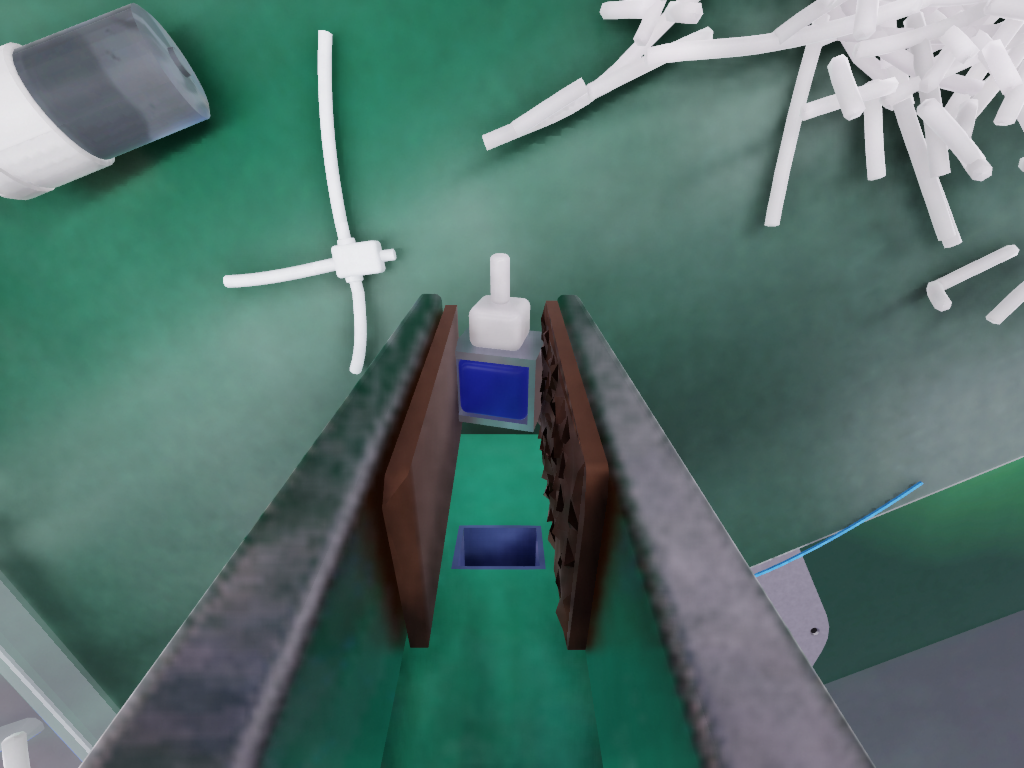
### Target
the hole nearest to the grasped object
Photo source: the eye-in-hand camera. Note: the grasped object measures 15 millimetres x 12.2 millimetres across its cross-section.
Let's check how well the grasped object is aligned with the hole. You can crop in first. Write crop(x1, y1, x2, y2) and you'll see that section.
crop(310, 150, 780, 620)
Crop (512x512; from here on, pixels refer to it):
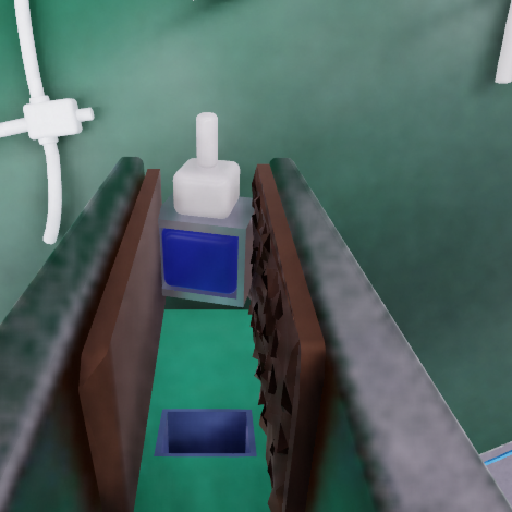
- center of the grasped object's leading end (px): (207, 282)
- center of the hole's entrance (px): (206, 431)
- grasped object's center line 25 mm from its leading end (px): (207, 140)
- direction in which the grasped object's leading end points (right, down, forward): [-0.01, 0.88, 0.48]
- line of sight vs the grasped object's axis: 58 deg
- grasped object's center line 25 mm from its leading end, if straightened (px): (207, 134)
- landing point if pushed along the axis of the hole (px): (208, 425)

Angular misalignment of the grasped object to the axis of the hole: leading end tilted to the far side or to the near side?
far side

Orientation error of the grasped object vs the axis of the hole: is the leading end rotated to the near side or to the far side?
far side

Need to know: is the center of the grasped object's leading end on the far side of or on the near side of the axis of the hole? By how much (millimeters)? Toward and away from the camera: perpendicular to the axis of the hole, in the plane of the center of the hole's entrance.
far side, 1.8 mm

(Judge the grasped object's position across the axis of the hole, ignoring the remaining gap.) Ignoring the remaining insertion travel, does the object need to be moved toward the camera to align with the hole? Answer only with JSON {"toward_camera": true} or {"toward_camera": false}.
{"toward_camera": true}

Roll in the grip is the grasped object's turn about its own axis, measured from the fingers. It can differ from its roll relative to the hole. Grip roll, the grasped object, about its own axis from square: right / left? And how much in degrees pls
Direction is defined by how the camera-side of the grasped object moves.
left, 15 deg

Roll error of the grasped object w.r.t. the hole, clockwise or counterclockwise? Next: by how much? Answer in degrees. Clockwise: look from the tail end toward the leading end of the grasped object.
clockwise, 14 deg

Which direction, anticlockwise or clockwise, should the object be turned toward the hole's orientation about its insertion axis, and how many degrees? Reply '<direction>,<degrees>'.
anticlockwise,14
